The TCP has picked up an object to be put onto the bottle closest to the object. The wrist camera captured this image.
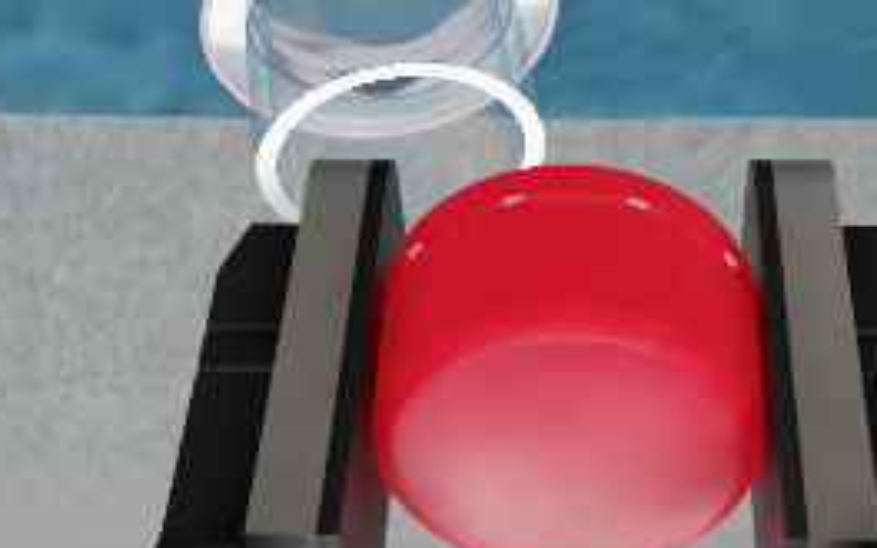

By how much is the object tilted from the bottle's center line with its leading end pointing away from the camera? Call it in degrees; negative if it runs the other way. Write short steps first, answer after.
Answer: If it were straight, the object would be seen about 57° from end-on
It's seen about 44° from end-on
Its tail end leans 57 - 44 = 13° closer to the camera, so its leading end points farther from the camera
=> 13
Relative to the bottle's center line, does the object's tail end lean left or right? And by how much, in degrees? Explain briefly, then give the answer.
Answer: Leading end at (569, 304)
10 mm back along its center line: (568, 394)
If it were straight, that would be at (591, 408)
The difference has a component of 20.1 px left
At about 12.66 px/mm, that's 20.1 / 12.66 = 1.6 mm
Its tail end leans asin(1.6 / 10) = 9° that way, so its leading end points right
=> Left, 9 deg
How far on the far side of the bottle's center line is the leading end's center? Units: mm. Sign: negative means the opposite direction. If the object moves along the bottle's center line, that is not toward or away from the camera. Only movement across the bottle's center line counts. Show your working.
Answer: Leading end at (569, 304), bottle at (402, 160)
Gap along the axis ≈ 14.4 mm
Pushed straight on, it lands at (541, 170)
Its miss has a component of 33.6 px farther from the camera
Scale that way ≈ 7.11 px/mm
Offset = 33.6 / 7.11 = 4.7 mm
=> 4.7
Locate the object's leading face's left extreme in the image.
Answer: (387, 316)
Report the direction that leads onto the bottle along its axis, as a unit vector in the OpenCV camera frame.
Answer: [-0.16, -0.74, 0.65]
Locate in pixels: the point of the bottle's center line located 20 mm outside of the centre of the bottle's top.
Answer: (429, 357)
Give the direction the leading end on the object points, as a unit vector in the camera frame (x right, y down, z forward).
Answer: [0.02, -0.60, 0.80]
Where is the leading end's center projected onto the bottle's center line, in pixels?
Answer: (421, 298)
